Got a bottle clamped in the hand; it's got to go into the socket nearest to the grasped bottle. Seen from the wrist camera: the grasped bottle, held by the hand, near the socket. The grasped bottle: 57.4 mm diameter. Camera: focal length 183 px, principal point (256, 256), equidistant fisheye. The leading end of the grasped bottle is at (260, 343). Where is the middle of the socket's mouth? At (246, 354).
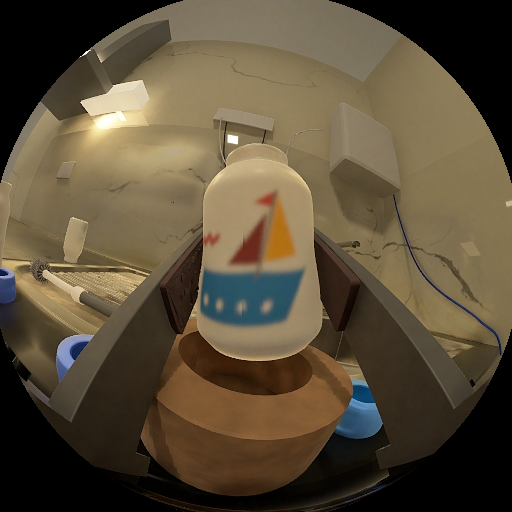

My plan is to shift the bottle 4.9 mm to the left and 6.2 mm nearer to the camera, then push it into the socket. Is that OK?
Not yet. Tilt the bottle's tail end 14° to the right, pivoting on its leading end. Then make that move, and push it straight in.
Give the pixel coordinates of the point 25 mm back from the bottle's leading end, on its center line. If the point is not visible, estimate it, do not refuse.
(259, 293)
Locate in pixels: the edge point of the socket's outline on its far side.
(253, 334)
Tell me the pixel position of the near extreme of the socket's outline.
(234, 391)
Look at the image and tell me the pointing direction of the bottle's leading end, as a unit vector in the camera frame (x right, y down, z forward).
[0.02, 0.99, -0.11]
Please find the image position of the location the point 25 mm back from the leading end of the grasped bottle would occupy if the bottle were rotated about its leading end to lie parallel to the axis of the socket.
(272, 294)
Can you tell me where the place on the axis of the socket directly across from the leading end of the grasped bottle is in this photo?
(248, 345)
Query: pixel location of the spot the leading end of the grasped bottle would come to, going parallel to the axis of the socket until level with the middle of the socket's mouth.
(258, 351)
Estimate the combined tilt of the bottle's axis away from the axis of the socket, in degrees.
14
